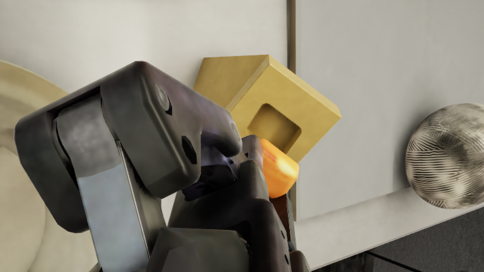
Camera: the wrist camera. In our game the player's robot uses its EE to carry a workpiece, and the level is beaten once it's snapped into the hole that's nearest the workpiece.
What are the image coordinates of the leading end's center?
(271, 162)
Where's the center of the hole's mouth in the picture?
(273, 131)
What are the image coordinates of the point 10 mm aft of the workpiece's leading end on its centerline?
(270, 174)
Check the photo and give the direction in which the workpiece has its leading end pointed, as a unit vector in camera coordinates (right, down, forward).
[0.11, -0.43, 0.90]
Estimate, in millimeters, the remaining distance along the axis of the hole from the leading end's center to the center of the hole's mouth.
32.6 mm
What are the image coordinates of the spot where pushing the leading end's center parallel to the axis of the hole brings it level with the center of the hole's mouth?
(269, 129)
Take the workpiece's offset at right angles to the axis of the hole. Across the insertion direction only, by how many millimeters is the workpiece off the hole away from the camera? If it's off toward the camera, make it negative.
-1.1 mm
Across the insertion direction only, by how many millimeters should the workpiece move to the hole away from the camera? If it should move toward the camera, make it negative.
+1.1 mm
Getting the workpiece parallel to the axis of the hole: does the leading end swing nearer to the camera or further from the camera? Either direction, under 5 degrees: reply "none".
none
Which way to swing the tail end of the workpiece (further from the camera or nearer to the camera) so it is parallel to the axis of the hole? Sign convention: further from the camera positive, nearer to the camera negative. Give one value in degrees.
2
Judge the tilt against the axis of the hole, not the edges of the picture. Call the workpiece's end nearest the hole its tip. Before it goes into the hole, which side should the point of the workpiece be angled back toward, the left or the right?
It should be angled back toward the left.
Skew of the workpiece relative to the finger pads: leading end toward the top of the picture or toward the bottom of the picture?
Up
